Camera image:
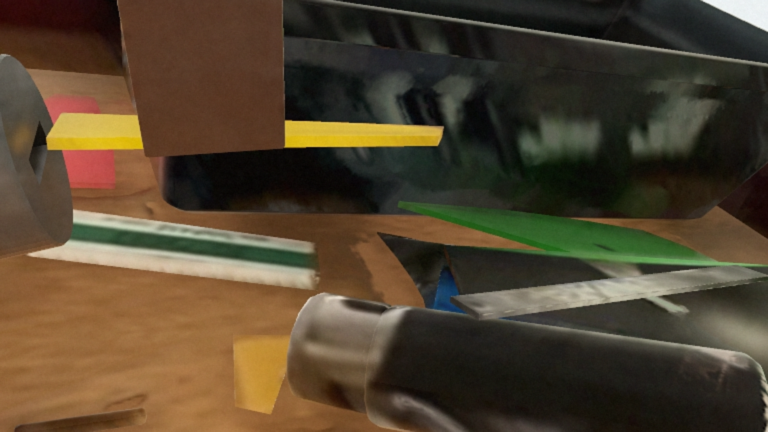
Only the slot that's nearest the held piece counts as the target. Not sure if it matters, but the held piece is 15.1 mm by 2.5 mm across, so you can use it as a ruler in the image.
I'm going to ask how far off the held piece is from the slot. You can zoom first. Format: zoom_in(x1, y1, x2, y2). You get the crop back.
zoom_in(0, 30, 190, 220)
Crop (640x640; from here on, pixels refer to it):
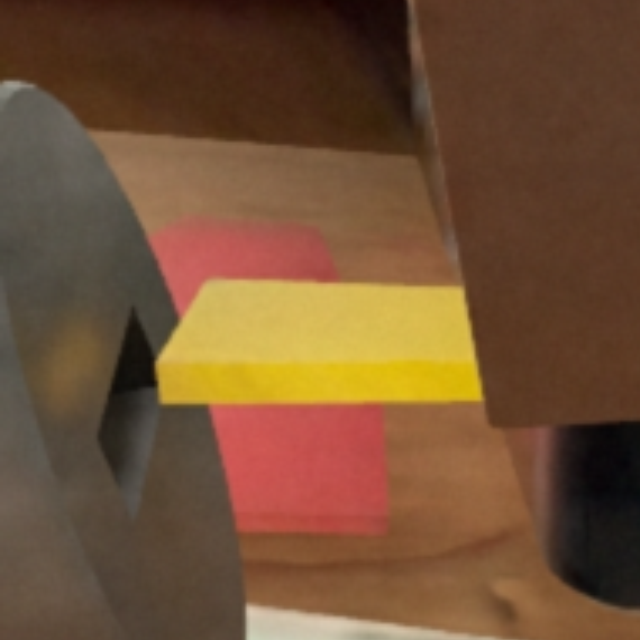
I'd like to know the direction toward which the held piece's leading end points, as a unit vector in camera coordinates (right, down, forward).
[-0.97, 0.02, -0.25]
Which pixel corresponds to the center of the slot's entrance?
[133, 409]
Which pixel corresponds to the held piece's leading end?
[184, 338]
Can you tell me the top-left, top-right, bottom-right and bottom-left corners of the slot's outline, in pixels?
[132, 304], [166, 384], [134, 523], [96, 438]
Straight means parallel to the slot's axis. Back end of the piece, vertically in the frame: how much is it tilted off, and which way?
13°, down
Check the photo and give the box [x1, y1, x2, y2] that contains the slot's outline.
[96, 304, 166, 523]
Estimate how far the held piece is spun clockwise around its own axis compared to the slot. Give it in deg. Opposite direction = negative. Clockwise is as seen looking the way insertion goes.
6
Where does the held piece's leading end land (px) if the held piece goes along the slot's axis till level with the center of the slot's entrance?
[109, 352]
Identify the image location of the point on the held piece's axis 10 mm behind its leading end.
[361, 340]
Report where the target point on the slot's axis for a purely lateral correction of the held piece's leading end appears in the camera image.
[207, 394]
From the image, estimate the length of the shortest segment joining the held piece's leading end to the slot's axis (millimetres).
3.9
